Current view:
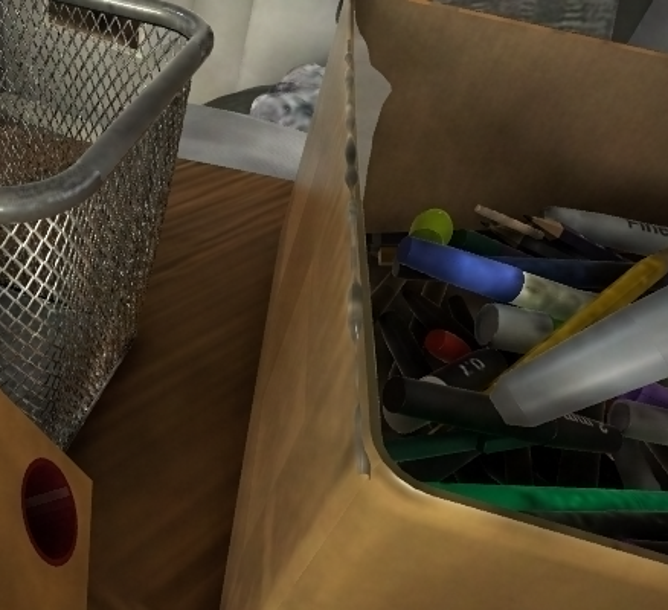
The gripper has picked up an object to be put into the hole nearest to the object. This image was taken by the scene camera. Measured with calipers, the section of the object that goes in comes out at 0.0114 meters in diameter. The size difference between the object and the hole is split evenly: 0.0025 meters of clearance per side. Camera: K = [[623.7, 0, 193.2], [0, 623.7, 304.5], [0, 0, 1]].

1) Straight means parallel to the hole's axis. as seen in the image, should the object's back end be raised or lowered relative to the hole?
it should be lowered.
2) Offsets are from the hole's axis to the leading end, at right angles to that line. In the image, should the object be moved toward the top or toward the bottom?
Top
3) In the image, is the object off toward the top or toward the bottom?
Bottom
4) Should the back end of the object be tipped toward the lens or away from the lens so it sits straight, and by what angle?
Away from the lens, 10°
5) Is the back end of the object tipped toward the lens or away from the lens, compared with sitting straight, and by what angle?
Toward the lens, 10°
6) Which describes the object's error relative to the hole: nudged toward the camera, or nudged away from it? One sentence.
It's nudged away from the camera.
